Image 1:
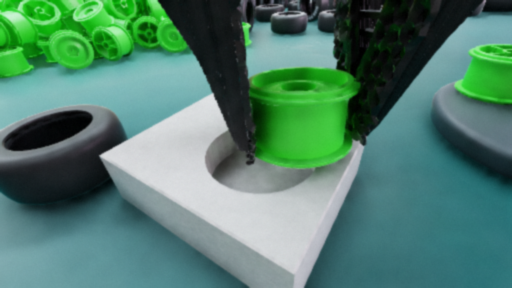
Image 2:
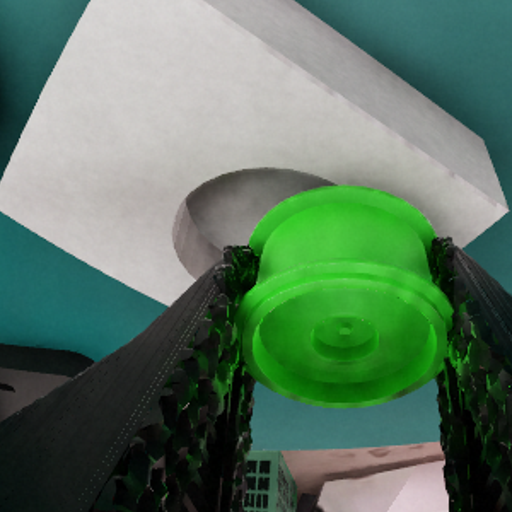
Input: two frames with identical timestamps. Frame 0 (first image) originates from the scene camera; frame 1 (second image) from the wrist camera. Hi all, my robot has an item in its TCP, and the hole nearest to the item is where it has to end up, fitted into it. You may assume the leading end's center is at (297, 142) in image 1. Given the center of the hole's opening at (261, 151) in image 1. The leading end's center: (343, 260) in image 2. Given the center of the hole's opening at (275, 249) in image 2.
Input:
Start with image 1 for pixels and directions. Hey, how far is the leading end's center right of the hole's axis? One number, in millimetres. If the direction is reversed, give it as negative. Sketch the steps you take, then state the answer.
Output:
Leading end at (297, 142), hole at (261, 151)
Gap along the axis ≈ 2.4 mm
Pushed straight in, it lands at (296, 148)
Its miss has a component of 35.7 px right
Scale that way ≈ 2.92 px/mm
Offset = 35.7 / 2.92 = 12.2 mm
=> 12.2
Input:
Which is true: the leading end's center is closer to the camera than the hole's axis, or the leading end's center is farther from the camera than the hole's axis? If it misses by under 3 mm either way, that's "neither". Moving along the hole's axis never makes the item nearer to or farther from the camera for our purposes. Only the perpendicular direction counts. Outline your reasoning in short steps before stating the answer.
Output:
Image 1: leading end at (297, 142), hole at (261, 151)
Image 2: leading end at (343, 260), hole at (275, 249)
Let g be the gap along the axis, d the offset away from image 1's camera, and s the offset to the right in image 1
s ≈ 12.2 mm
In image 1 it looks 2.5 mm out along the axis: 0.79 g + 0.61 d - 0.06 s = 2.5
In image 2 it looks 0.7 mm out along the axis: 0.73 g - 0.68 d + 0.03 s = 0.7
Solving: g = 2.4 mm, d = 2.1 mm
=> neither
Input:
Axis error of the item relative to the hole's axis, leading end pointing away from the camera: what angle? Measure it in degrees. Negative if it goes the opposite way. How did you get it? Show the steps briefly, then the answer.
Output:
If it were straight, the item would be seen about 54° from end-on
It's seen about 61° from end-on
Its tail end leans 61 - 54 = 7° farther from the camera, so its leading end points closer to the camera
=> -7
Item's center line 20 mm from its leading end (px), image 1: (298, 83)
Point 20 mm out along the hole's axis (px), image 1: (258, 97)
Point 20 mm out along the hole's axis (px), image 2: (266, 339)
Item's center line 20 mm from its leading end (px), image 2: (344, 344)
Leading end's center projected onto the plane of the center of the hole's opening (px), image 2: (343, 250)
